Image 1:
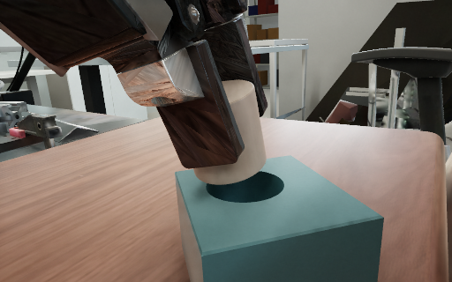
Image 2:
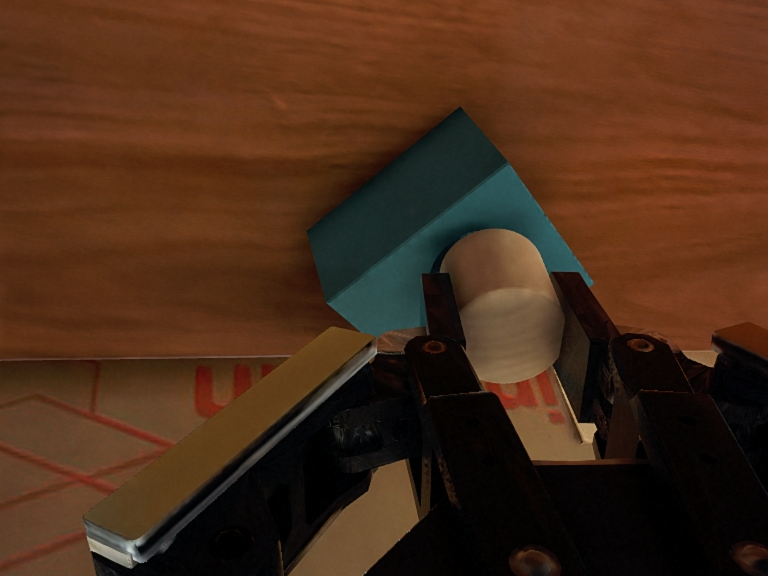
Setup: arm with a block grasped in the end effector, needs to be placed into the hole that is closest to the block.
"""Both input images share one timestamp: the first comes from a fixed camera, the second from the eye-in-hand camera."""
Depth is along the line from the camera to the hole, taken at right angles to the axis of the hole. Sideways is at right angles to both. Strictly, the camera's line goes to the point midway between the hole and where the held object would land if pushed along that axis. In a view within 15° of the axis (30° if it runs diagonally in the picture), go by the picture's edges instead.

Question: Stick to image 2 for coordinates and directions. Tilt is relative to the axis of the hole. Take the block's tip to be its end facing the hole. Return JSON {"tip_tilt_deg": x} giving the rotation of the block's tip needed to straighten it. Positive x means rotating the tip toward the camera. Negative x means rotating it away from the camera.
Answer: {"tip_tilt_deg": 11}

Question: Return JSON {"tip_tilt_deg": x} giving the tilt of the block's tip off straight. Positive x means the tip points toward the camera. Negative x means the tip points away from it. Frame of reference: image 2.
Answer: {"tip_tilt_deg": -11}

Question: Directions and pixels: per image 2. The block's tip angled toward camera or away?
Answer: away

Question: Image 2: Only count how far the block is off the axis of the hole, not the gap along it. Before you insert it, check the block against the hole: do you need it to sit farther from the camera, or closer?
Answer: Farther

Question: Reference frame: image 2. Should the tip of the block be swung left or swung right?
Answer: It should be swung left.

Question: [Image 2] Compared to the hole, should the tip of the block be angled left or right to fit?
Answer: Left.

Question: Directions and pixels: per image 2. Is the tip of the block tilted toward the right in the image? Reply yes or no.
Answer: yes

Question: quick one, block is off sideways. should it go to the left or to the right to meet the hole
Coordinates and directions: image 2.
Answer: to the left
